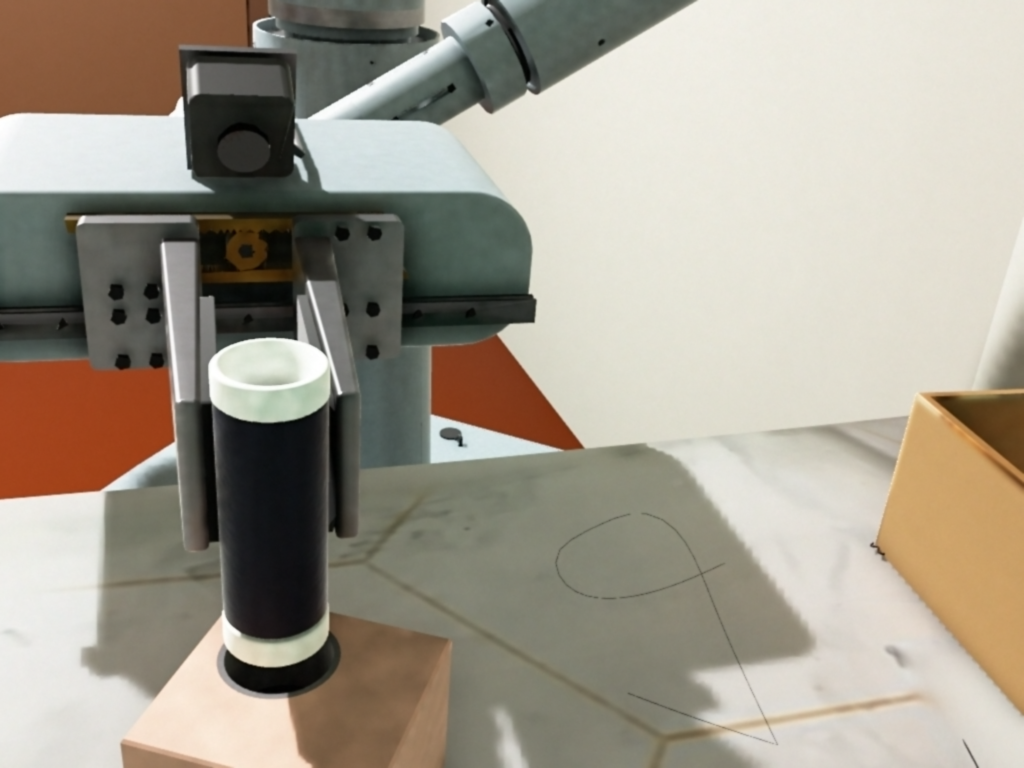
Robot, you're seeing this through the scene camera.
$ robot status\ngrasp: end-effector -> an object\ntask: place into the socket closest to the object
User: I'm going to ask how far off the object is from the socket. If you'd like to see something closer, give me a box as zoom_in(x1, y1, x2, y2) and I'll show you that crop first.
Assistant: zoom_in(30, 218, 580, 768)
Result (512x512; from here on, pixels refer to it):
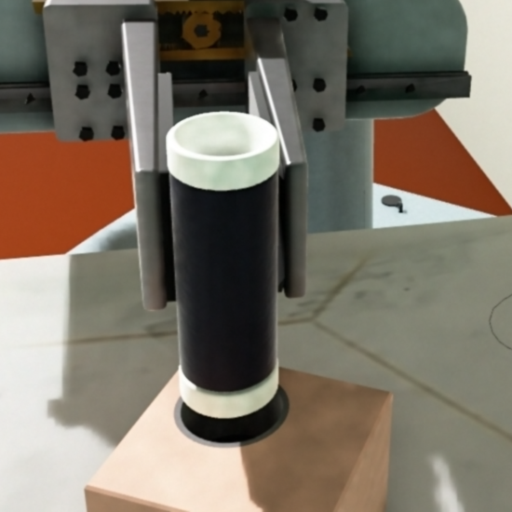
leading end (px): (229, 386)
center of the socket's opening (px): (232, 407)
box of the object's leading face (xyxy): [180, 355, 277, 419]
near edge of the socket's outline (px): (233, 443)
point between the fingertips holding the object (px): (224, 236)
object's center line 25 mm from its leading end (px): (227, 284)
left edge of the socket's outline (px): (180, 412)
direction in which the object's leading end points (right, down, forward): [-0.08, 0.88, 0.46]
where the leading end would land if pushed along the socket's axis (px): (230, 414)
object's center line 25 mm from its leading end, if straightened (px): (226, 282)
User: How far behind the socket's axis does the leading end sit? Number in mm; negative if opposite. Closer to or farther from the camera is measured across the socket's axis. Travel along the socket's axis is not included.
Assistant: -2.1
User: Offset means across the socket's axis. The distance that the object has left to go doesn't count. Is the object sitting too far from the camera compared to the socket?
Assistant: No
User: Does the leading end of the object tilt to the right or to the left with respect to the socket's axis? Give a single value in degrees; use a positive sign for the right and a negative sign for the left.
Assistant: 0
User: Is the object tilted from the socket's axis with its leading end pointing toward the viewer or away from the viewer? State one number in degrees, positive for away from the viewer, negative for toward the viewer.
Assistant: 1
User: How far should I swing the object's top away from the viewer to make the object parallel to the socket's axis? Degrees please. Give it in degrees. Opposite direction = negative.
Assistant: 1
